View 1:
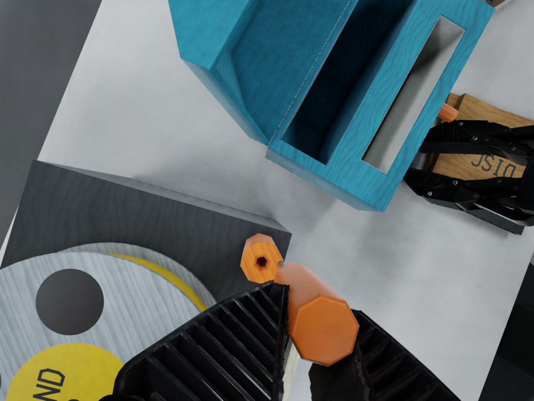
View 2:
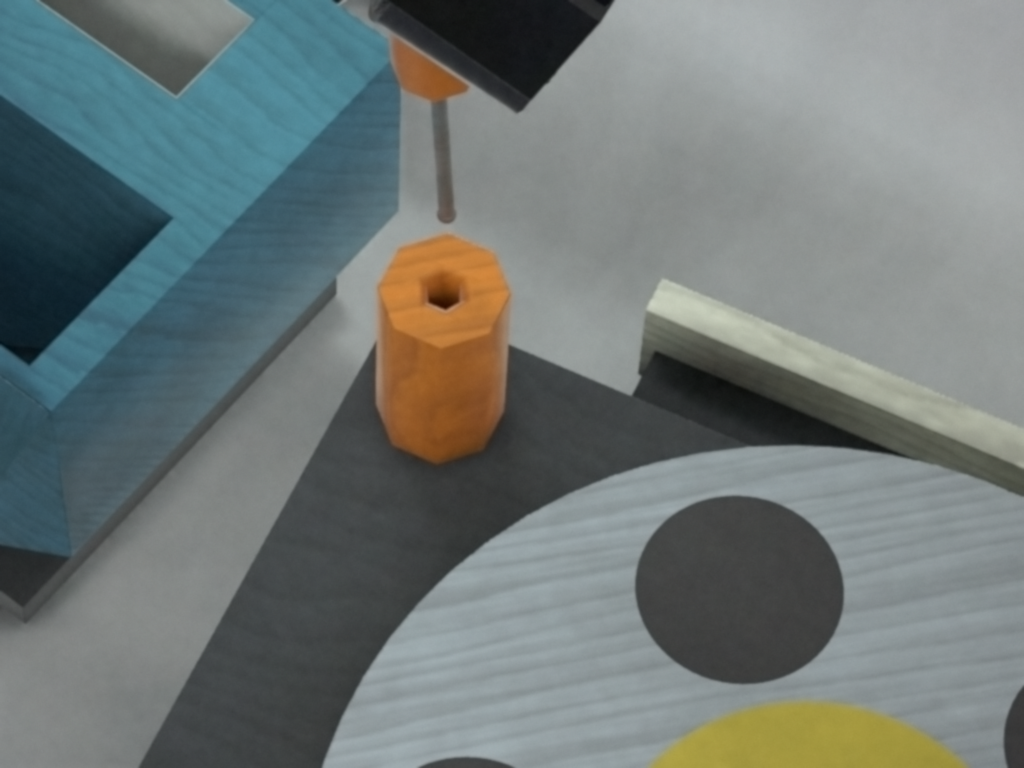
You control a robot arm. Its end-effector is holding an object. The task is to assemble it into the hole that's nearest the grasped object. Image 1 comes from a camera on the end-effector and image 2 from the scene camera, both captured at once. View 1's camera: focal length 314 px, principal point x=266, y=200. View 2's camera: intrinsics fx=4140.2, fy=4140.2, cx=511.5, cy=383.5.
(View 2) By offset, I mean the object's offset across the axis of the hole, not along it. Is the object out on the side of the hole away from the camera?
Yes
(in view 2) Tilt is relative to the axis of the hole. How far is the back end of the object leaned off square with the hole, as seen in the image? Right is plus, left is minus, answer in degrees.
-3.1°
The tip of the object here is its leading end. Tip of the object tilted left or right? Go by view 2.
Right
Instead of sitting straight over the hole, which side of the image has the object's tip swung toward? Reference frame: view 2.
Right
